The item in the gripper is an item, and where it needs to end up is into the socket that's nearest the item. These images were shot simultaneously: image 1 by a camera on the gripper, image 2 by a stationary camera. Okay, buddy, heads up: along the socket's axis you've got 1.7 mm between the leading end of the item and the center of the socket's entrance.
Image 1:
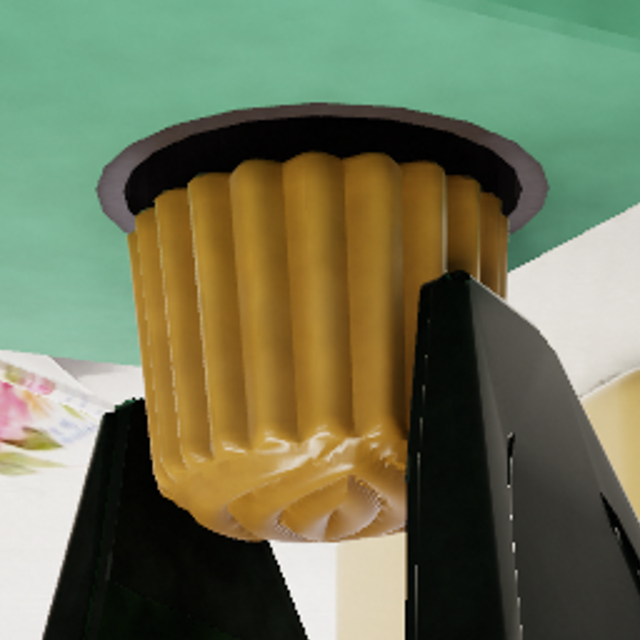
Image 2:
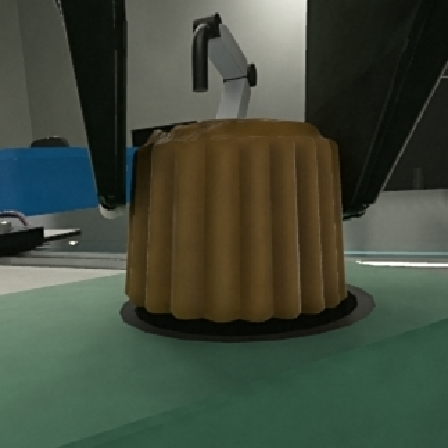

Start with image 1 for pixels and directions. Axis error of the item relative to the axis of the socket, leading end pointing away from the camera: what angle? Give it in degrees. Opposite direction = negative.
2
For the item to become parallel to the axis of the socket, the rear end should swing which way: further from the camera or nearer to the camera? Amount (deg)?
Further, 2°
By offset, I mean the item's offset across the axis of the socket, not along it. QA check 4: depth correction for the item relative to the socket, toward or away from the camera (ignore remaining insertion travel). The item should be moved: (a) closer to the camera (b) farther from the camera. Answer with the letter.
a
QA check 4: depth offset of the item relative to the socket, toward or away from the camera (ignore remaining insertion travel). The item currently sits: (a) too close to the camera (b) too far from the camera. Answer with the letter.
b
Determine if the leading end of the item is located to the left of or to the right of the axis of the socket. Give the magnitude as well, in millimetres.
0 mm
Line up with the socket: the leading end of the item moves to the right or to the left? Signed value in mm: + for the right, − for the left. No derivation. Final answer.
0
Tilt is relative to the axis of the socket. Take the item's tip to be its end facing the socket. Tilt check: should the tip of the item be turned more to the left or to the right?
right
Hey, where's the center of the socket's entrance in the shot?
[323, 199]
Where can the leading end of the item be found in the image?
[318, 230]
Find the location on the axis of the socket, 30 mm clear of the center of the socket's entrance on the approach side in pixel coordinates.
[324, 610]
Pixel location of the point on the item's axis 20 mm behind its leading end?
[330, 494]
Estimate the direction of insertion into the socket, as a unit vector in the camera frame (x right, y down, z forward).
[-0.03, -0.94, 0.34]
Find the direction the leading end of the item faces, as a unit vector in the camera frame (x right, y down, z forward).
[-0.07, -0.93, 0.37]
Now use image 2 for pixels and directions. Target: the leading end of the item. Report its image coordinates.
[232, 291]
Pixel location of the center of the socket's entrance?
[241, 300]
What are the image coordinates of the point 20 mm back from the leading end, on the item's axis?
[233, 139]
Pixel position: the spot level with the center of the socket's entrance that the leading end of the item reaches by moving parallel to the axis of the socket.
[233, 303]
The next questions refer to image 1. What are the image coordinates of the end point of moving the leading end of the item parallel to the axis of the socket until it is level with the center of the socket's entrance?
[318, 209]
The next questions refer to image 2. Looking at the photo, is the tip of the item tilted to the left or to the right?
To the left.
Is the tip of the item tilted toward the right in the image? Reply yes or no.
no
